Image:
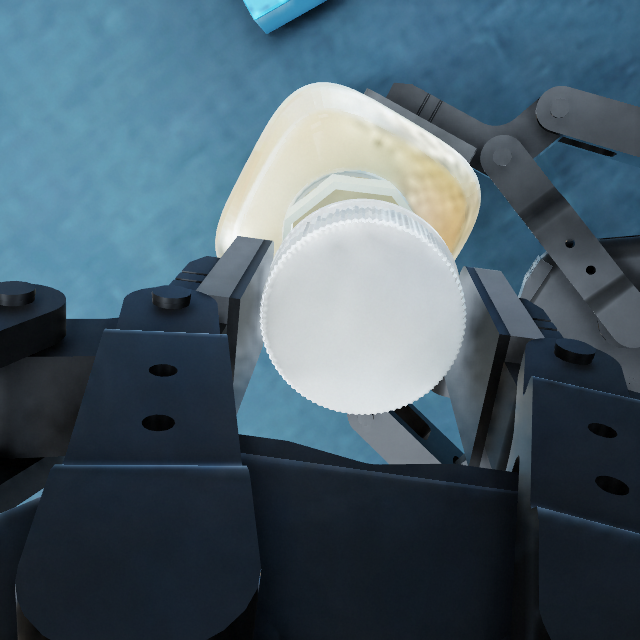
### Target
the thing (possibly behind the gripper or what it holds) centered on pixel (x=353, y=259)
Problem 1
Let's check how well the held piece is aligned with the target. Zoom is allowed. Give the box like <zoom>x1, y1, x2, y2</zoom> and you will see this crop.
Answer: <zoom>160, 130, 510, 480</zoom>
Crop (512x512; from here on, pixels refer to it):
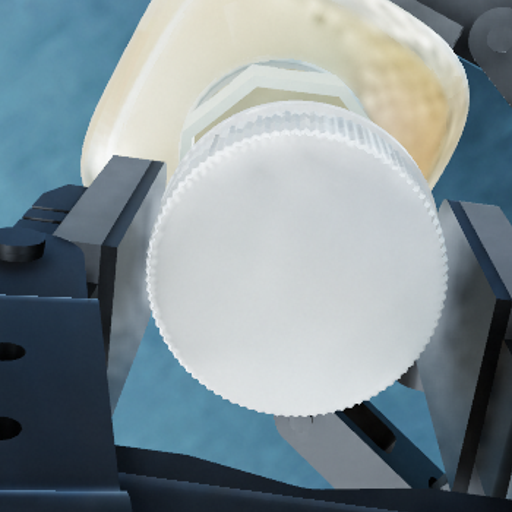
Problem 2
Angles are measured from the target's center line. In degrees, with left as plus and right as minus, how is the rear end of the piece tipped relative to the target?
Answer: +3°
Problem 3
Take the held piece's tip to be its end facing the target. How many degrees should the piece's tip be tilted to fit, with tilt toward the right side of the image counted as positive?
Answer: -3°
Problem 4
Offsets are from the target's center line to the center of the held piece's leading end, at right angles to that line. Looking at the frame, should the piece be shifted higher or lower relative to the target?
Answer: Higher
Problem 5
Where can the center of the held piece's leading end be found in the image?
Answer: (296, 240)
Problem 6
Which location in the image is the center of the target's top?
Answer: (283, 189)
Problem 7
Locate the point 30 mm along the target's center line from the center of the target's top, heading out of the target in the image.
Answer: (294, 250)
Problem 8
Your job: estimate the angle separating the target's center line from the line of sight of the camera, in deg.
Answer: 13
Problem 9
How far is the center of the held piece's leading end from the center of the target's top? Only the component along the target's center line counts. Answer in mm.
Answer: Hard to tell when looking along the axis: probably 0 to 13 mm. A look from the side would help.
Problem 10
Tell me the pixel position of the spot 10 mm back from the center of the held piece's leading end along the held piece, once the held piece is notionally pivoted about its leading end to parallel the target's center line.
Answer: (300, 262)
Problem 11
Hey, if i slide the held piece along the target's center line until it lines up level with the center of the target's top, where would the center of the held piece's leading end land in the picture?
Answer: (294, 230)
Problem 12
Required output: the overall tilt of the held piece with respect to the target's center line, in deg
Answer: 3
